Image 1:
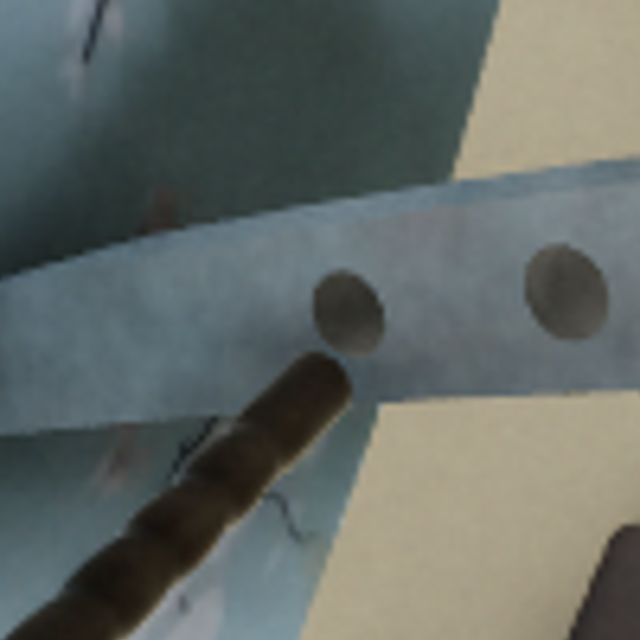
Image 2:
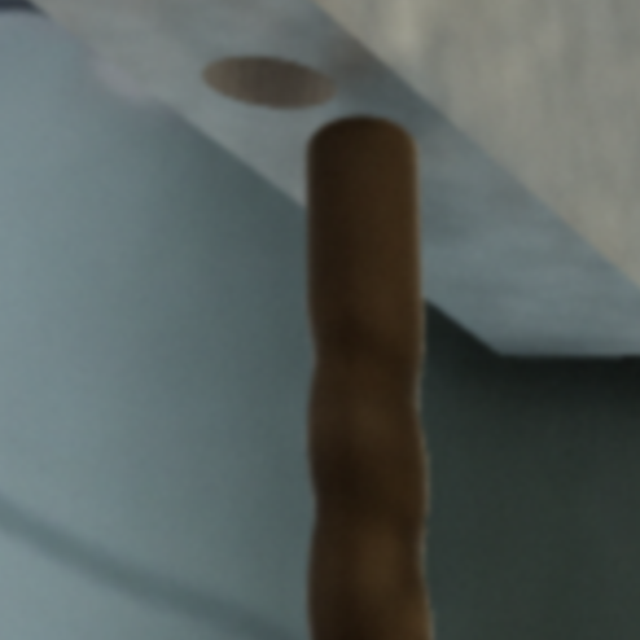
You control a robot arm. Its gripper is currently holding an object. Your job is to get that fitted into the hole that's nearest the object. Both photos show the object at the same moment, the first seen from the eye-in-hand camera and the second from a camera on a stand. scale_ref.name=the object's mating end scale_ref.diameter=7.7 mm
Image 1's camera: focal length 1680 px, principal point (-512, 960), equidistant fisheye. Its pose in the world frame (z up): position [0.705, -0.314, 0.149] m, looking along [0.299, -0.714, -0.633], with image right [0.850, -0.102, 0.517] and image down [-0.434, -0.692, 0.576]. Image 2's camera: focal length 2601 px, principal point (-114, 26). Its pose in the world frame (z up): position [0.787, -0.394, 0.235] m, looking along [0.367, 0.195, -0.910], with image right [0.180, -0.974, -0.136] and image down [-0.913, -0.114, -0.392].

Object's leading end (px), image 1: (323, 380)
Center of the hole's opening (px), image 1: (348, 314)
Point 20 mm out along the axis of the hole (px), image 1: (238, 355)
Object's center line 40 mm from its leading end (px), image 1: (146, 558)
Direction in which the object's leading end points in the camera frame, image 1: [0.71, -0.62, 0.34]
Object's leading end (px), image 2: (361, 139)
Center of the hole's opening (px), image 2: (269, 82)
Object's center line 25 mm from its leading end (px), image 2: (365, 466)
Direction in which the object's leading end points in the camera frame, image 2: [0.09, -0.82, 0.56]
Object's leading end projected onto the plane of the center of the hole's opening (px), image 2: (367, 92)
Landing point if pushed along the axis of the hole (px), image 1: (341, 373)
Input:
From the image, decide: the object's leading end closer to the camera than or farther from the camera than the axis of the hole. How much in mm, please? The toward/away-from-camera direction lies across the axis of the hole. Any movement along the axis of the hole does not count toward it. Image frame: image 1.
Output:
Farther, 4.1 mm
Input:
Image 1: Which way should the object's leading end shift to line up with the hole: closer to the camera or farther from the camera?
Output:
Closer
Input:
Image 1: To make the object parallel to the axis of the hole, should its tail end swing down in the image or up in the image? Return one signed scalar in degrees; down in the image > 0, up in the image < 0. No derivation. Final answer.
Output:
-13
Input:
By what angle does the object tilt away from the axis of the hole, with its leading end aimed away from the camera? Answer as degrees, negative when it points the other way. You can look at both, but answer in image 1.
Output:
5
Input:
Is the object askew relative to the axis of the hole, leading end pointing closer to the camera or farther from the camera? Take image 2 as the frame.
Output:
Farther
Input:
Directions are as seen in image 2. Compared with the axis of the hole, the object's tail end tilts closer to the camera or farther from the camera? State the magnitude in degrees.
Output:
Closer, 12°
